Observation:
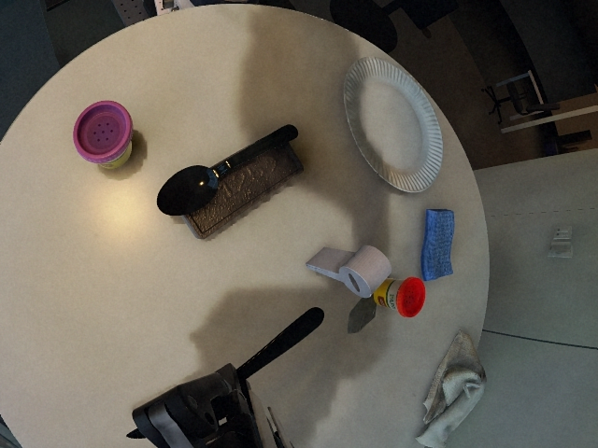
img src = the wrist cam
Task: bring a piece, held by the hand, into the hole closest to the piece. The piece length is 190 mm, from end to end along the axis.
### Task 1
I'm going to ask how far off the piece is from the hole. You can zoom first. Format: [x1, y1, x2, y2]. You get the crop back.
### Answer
[240, 220, 410, 390]
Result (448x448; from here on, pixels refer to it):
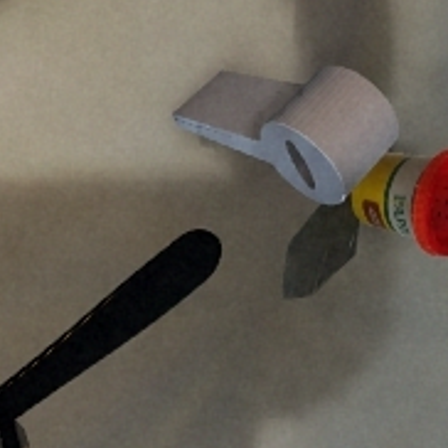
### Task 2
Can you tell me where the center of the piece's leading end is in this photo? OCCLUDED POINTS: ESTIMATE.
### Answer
(217, 239)
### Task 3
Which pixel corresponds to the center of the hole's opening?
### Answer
(300, 165)
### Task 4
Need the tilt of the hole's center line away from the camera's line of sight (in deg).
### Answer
66.2°
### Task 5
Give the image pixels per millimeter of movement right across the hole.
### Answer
2.9
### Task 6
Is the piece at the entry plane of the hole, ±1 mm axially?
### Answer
No
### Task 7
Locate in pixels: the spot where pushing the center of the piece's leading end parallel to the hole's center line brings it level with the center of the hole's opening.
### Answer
(310, 146)
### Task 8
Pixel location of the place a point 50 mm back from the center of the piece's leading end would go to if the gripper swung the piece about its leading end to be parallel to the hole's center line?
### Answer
(93, 354)
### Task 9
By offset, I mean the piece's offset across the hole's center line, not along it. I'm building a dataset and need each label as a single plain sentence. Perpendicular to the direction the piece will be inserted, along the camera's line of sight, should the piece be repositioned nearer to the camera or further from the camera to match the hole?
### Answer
It should be repositioned further from the camera.
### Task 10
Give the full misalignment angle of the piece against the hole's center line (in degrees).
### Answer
4.2°
